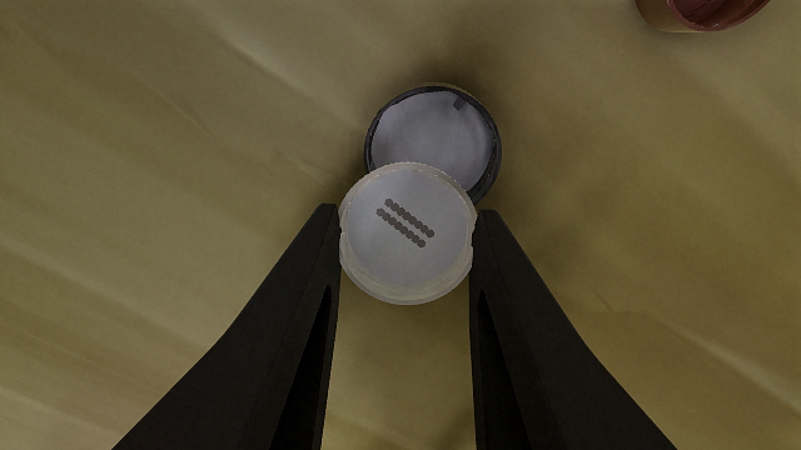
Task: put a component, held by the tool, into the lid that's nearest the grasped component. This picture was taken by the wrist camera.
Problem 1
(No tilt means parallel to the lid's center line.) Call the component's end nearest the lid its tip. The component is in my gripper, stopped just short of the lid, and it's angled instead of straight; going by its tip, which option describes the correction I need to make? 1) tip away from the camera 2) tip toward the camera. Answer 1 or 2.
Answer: 2
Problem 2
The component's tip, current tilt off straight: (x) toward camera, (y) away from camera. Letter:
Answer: y
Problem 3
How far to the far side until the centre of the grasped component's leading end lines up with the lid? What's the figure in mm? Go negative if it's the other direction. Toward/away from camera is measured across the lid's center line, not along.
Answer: -5
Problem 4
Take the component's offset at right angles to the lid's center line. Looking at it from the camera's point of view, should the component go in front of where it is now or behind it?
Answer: front
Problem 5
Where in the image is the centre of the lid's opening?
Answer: (431,158)
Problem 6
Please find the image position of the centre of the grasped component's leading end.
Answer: (406,226)
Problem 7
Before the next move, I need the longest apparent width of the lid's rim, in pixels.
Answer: 132 px
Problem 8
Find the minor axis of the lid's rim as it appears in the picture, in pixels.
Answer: 127 px
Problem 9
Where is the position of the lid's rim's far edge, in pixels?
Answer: (431,218)
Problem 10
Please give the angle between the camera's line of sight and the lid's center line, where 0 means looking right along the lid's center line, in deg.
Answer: 16 degrees
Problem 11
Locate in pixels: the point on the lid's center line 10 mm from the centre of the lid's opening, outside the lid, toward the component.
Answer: (432,168)
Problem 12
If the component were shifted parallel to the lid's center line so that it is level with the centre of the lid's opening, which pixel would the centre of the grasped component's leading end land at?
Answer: (410,175)
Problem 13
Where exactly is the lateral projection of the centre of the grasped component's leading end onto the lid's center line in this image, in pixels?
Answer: (436,204)
